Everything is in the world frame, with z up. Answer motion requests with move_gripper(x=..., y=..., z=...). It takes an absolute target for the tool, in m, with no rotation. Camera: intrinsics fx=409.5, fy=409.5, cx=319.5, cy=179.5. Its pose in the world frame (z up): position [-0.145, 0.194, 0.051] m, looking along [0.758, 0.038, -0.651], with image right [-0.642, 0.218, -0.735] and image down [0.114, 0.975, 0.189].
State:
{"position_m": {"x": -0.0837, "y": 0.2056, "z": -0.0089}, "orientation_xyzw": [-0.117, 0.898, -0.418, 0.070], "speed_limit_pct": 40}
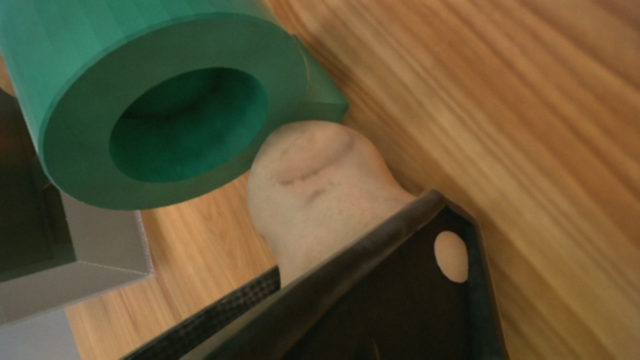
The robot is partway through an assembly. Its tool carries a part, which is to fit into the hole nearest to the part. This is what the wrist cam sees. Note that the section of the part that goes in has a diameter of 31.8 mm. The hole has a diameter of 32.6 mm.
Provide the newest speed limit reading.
40%
